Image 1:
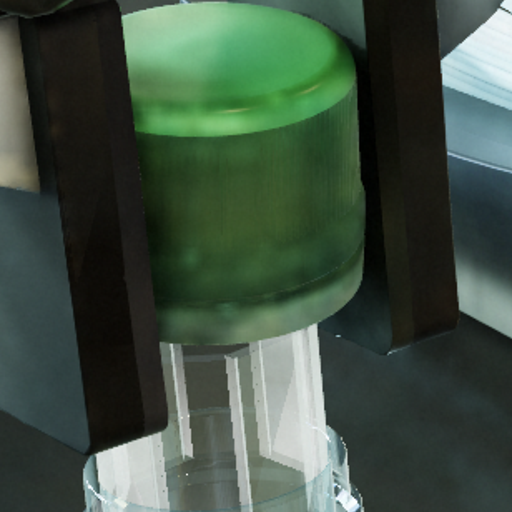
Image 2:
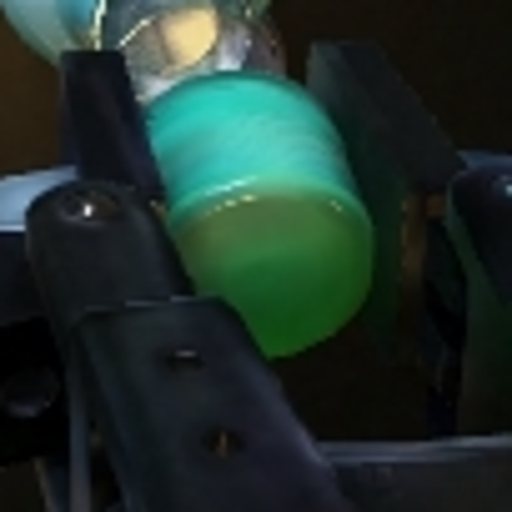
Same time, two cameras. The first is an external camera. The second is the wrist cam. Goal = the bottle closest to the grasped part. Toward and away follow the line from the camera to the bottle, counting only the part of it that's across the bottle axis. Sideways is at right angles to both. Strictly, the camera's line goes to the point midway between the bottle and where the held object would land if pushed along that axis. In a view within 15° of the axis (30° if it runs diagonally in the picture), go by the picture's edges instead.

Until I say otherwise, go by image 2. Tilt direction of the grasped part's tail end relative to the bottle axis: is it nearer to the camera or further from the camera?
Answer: Further

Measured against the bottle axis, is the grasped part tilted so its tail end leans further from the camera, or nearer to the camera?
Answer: Further

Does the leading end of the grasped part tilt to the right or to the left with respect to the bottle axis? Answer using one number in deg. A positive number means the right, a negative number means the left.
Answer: 3

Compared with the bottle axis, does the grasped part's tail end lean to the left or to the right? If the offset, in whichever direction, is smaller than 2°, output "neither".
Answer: Left

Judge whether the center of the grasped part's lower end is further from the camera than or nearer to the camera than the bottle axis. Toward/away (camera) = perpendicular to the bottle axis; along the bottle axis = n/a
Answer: Further

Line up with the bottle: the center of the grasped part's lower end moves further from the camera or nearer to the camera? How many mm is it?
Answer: Nearer, 2 mm

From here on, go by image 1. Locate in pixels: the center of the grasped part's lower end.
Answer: (212, 276)

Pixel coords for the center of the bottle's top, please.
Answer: (198, 318)

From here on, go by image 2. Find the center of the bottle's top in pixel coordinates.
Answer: (212, 134)

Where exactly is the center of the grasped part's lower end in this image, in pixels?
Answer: (225, 162)

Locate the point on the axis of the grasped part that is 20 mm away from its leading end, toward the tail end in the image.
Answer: (260, 274)

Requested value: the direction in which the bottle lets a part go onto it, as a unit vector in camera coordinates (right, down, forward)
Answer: [-0.01, -0.39, 0.92]

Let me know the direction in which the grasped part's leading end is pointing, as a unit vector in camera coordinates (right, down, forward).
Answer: [-0.02, -0.51, 0.86]

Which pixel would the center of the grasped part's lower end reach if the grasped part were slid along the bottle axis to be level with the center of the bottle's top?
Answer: (218, 146)

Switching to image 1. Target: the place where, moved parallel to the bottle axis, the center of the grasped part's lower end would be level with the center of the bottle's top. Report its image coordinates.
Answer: (216, 321)
